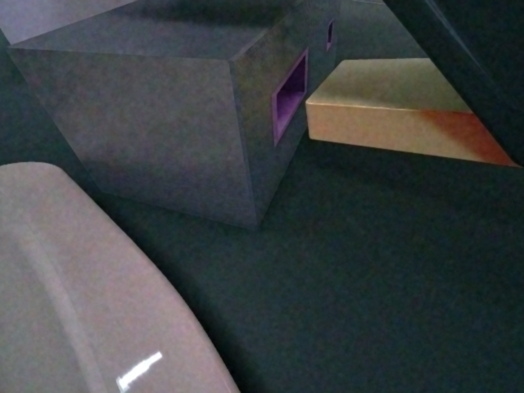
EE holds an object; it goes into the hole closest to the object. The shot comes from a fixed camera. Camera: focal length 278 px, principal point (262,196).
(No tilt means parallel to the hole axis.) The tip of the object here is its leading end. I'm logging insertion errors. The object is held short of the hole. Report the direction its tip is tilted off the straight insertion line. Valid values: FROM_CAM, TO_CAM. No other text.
FROM_CAM
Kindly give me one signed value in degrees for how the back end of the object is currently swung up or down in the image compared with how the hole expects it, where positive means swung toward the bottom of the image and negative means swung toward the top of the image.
-2.1°
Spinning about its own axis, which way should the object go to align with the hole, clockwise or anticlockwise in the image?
It should go clockwise.
